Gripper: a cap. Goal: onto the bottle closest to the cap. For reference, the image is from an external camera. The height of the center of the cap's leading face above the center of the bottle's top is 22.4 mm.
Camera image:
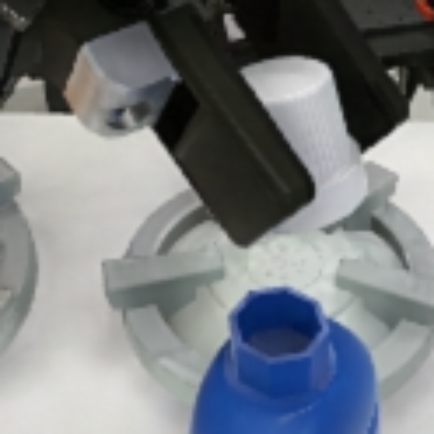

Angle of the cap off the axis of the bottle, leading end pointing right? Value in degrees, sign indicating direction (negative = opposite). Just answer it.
+13
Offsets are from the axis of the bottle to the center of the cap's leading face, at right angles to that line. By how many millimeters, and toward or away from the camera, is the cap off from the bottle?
11.2 mm away from the camera.
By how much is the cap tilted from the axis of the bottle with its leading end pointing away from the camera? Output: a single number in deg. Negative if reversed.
-8
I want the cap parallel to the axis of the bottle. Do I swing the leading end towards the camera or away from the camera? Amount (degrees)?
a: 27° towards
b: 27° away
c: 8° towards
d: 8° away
d
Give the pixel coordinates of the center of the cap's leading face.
[301, 195]
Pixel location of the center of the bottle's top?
[278, 322]
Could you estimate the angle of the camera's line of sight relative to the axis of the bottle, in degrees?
41°
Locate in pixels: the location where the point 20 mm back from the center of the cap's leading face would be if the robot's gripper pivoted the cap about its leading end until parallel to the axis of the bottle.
[306, 102]
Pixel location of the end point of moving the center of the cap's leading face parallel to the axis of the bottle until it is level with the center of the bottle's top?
[298, 281]
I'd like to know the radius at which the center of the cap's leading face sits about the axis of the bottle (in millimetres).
11.9 mm
